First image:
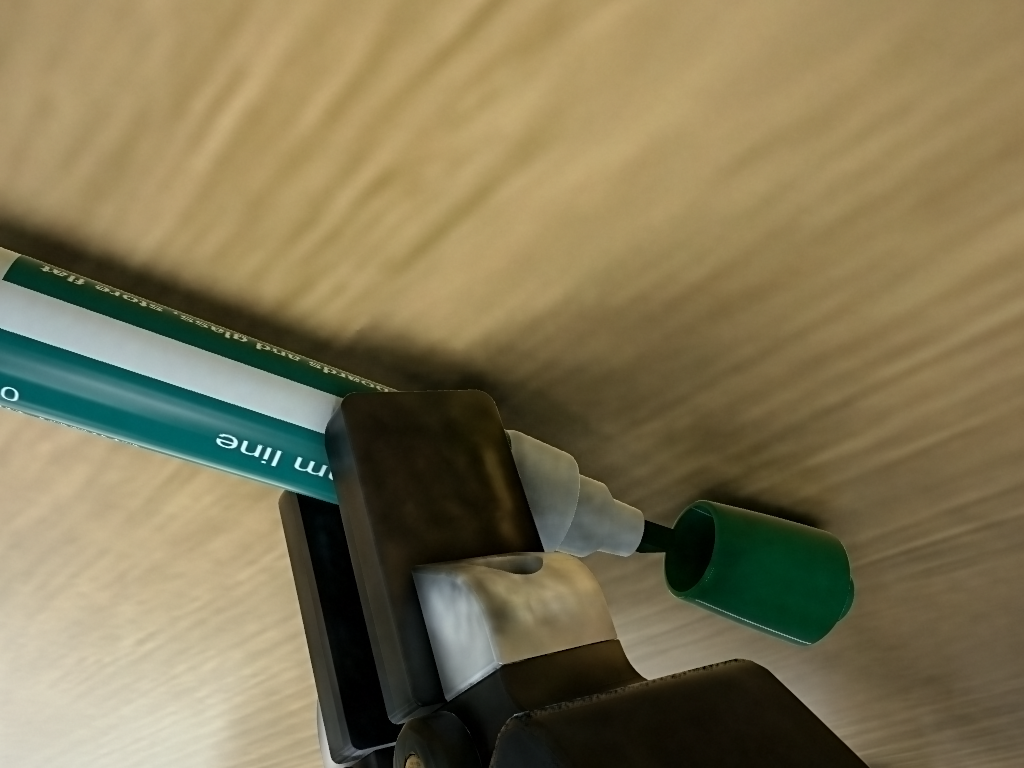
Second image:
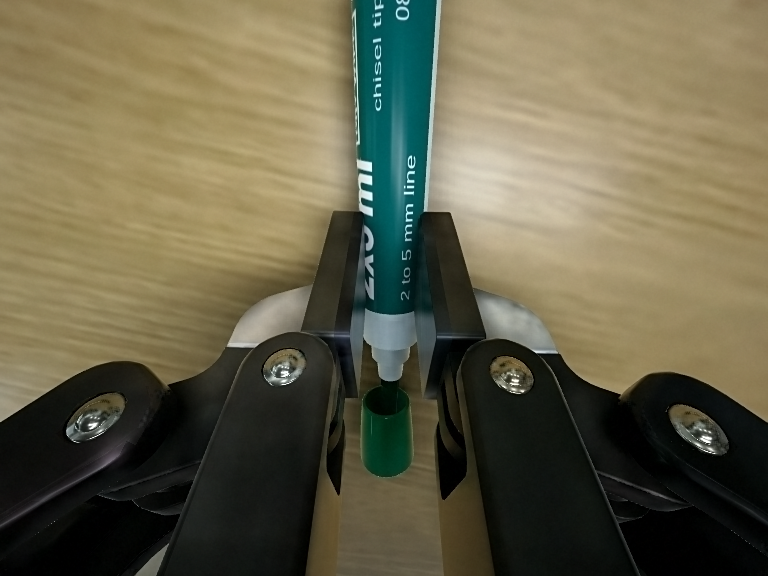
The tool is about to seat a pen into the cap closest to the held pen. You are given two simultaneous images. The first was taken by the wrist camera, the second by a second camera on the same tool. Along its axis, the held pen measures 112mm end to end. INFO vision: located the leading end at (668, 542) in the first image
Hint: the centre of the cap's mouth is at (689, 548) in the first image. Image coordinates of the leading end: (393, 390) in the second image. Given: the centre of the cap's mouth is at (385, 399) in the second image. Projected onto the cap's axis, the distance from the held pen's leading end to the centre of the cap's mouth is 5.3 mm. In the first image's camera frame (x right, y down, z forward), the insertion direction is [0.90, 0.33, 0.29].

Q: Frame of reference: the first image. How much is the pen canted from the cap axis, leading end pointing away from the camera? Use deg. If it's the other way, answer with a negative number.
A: 2

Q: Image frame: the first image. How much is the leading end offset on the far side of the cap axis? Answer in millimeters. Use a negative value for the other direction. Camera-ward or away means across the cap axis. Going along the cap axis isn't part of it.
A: -3.0
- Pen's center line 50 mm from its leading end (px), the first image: (353, 438)
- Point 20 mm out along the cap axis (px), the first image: (574, 510)
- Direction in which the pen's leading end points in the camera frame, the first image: [0.89, 0.33, 0.32]
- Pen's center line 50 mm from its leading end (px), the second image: (396, 230)
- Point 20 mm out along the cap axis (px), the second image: (384, 346)
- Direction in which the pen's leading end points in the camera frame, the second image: [-0.01, 0.94, 0.35]
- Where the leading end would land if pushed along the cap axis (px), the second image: (393, 403)
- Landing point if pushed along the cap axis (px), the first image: (698, 552)

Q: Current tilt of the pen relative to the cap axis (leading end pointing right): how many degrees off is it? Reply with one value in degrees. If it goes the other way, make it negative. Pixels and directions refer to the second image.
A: -1

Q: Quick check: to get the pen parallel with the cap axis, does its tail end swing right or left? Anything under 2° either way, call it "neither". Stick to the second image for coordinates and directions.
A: neither

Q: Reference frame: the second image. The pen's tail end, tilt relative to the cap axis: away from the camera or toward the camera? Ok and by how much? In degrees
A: Toward, 1°

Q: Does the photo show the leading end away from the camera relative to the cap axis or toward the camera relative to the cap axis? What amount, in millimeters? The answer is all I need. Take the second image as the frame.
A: Toward, 1.8 mm

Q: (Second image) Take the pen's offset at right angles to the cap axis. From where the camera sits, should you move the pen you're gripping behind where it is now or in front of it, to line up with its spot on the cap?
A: Behind
